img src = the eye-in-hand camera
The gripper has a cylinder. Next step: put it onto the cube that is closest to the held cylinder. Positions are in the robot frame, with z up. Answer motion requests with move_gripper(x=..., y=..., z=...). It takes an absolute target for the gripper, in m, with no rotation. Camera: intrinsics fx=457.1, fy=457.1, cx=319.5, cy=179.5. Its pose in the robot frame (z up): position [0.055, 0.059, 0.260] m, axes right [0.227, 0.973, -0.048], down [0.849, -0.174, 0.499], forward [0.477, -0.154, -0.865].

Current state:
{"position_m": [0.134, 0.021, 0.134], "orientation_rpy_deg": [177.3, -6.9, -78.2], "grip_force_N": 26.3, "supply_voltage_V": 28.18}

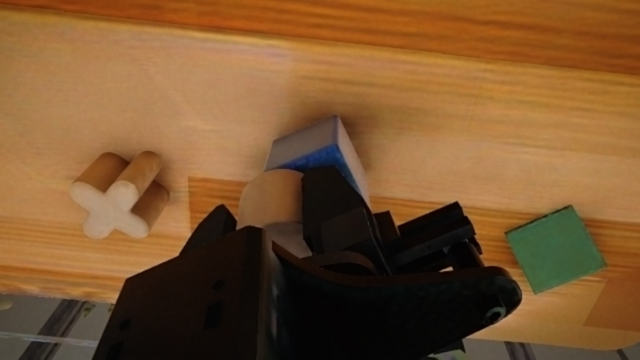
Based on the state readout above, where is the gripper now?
[0.134, 0.021, 0.134]

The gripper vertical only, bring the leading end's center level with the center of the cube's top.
move_gripper(x=0.134, y=0.021, z=0.132)
